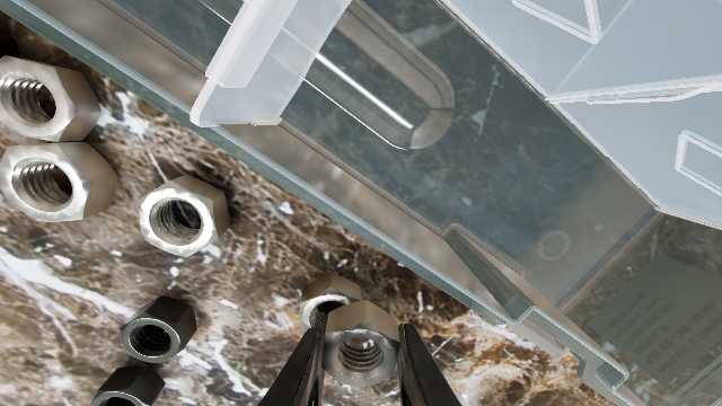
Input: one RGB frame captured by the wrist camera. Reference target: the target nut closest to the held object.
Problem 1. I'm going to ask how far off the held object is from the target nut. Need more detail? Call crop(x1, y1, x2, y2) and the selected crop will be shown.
crop(250, 196, 460, 406)
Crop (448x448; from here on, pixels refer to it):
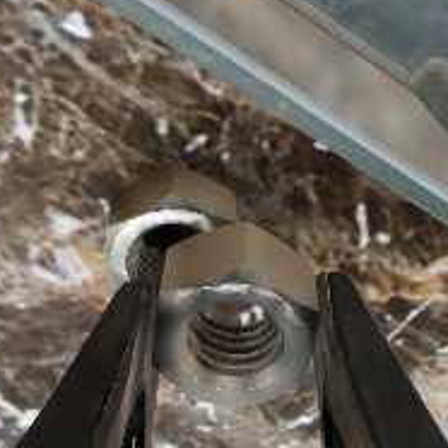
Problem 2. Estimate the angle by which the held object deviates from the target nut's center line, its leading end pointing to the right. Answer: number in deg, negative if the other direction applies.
6
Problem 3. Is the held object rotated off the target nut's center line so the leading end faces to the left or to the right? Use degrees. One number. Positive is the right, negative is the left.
6
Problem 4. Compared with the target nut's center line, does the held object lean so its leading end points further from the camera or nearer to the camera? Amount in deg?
nearer, 1°
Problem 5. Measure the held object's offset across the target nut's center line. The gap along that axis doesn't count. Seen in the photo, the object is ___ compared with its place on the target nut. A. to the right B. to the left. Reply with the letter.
A
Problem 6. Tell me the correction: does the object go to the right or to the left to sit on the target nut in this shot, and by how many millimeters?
To the left, 10.6 millimeters
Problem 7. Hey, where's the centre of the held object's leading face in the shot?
(235, 284)
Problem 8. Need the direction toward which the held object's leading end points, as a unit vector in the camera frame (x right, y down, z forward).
[0.02, -0.30, 0.95]
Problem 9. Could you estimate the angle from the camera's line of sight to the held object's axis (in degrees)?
42°
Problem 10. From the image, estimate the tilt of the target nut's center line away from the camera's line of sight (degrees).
39°
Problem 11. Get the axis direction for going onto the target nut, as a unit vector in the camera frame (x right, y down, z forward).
[-0.08, -0.29, 0.96]
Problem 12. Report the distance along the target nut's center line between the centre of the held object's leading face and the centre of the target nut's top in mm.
8.1 mm
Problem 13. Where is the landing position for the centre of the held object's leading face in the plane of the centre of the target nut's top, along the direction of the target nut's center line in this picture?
(231, 252)
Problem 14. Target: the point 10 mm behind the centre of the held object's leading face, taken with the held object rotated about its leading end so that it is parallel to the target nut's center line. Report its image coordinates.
(240, 333)
